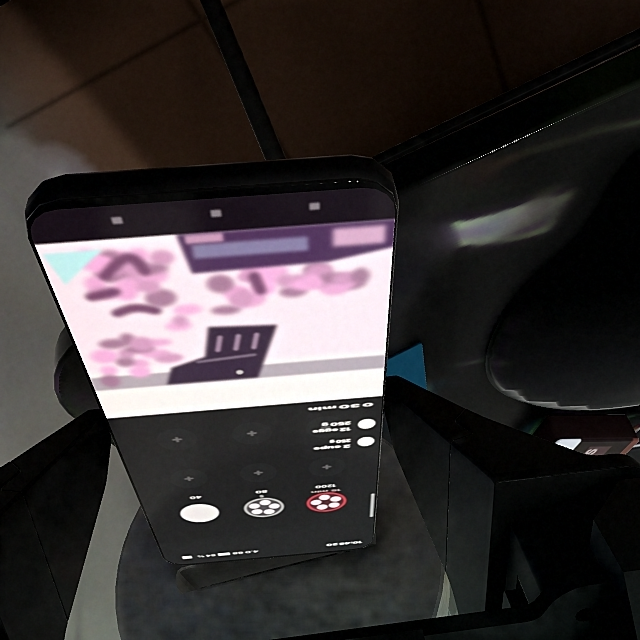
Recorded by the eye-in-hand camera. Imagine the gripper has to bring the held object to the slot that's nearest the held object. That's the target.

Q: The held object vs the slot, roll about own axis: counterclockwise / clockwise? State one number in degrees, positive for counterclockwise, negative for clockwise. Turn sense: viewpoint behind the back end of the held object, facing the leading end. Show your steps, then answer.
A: Across its leading end, its midline runs from [177, 556] to [360, 540]
Matched to the slot, that would run from [177, 564] to [359, 532]
So it's rolled about 5° clockwise
So: -5
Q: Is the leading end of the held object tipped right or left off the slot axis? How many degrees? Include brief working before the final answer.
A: Leading end at [269, 548]
50 mm back along its center line: [258, 476]
If it were straight, that would be at [229, 485]
The difference has a component of 28.0 px right
At about 3.23 px/mm, that's 28.0 / 3.23 = 8.7 mm
Its back end leans asin(8.7 / 50) = 10° that way, so its leading end points left
So: Left, 10°
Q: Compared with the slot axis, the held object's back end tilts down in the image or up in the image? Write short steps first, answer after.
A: Leading end at [269, 548]
50 mm back along its center line: [258, 476]
If it were straight, that would be at [229, 485]
The difference has a component of 7.6 px up in the image
At about 3.06 px/mm, that's 7.6 / 3.06 = 2.5 mm
Its back end leans asin(2.5 / 50) = 3° that way, so its leading end points down in the image
So: Up
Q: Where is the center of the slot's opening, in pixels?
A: [275, 556]
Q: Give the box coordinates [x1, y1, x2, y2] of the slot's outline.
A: [176, 522, 374, 591]
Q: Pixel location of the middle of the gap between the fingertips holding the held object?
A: [252, 402]
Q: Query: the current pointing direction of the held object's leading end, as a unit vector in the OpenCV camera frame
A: [0.02, 0.66, 0.75]
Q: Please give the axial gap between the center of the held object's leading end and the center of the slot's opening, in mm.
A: 7.8 mm
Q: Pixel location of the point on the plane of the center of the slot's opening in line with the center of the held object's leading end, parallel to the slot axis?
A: [275, 556]
